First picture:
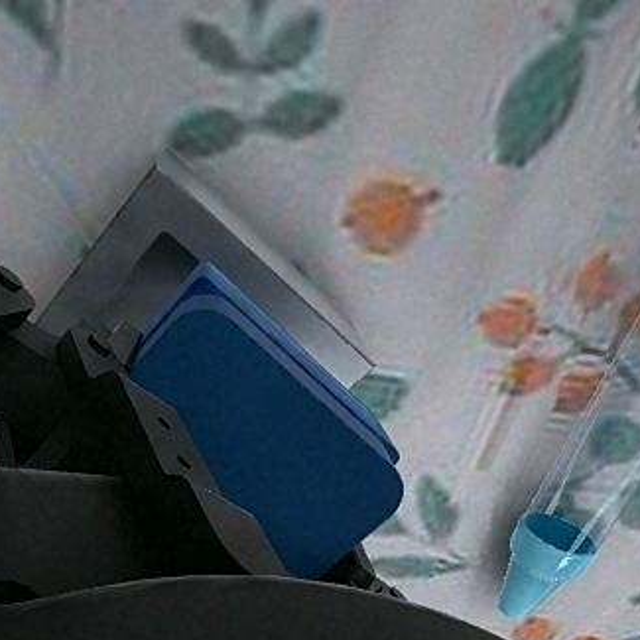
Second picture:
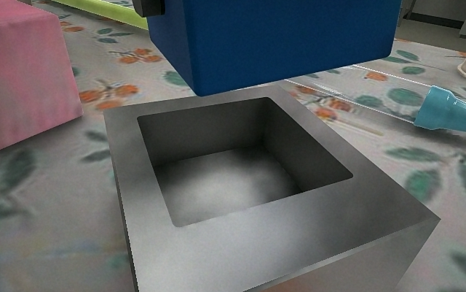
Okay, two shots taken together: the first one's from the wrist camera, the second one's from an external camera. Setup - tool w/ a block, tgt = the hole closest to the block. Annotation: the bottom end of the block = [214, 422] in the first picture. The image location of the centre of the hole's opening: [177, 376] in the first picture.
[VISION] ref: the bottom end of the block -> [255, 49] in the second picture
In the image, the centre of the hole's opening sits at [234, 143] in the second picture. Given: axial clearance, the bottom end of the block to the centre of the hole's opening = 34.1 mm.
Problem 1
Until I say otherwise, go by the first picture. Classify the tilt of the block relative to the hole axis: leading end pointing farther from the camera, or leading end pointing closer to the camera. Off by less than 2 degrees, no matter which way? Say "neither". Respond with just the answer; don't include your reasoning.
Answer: Farther
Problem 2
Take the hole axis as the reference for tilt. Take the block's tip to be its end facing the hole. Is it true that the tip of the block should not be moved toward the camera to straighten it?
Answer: No
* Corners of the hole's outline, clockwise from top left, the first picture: [163, 227], [320, 368], [188, 495], [38, 383]
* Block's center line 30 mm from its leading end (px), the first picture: [214, 465]
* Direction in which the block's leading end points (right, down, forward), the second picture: [0.05, 0.83, 0.55]
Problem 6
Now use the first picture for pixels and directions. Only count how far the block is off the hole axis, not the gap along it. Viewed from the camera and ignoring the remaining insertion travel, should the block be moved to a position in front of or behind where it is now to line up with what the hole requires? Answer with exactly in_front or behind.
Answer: behind
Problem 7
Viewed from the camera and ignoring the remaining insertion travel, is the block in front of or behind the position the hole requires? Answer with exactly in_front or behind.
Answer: in_front
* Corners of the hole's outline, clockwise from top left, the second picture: [135, 116], [268, 96], [356, 177], [173, 230]
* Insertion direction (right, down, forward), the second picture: [-0.06, 0.81, 0.59]
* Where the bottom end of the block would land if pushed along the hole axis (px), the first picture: [215, 376]
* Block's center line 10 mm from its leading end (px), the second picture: [254, 20]
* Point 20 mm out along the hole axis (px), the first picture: [173, 401]
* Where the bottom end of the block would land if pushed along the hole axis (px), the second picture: [247, 129]
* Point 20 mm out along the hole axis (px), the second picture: [238, 98]
